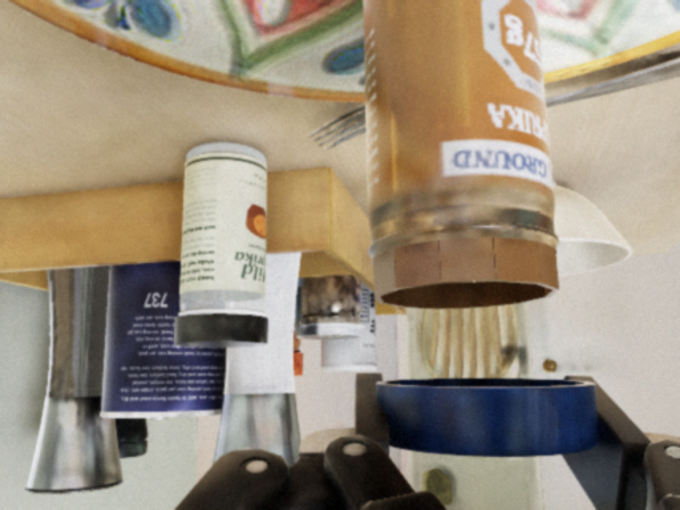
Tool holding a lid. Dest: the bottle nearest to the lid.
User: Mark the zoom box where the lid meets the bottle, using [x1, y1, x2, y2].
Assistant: [340, 170, 680, 510]
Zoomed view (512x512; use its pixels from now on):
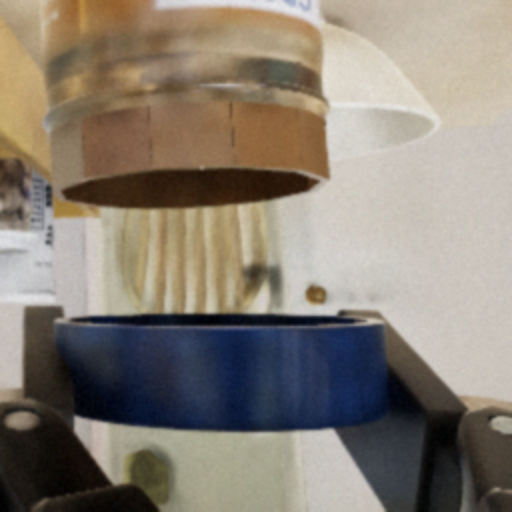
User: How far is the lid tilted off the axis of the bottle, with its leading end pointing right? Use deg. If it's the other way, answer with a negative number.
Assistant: +1
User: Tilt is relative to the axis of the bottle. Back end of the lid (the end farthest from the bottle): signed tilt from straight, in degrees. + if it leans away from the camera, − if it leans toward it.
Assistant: 3°
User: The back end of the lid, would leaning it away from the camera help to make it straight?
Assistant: No
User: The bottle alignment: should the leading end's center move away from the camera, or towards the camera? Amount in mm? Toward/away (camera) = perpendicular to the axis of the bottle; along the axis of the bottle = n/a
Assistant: Hard to tell from this view: probably between 3.0 mm towards and 8.0 mm away. I'd look again from closer, or from another side.
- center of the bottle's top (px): (186, 192)
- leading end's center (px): (213, 319)
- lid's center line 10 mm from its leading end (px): (215, 384)
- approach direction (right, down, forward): [-0.02, -0.98, 0.21]
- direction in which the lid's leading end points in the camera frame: [-0.01, -0.99, 0.16]
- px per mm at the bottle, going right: 6.2
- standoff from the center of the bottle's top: 20.5 mm
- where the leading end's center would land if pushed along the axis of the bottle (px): (205, 191)
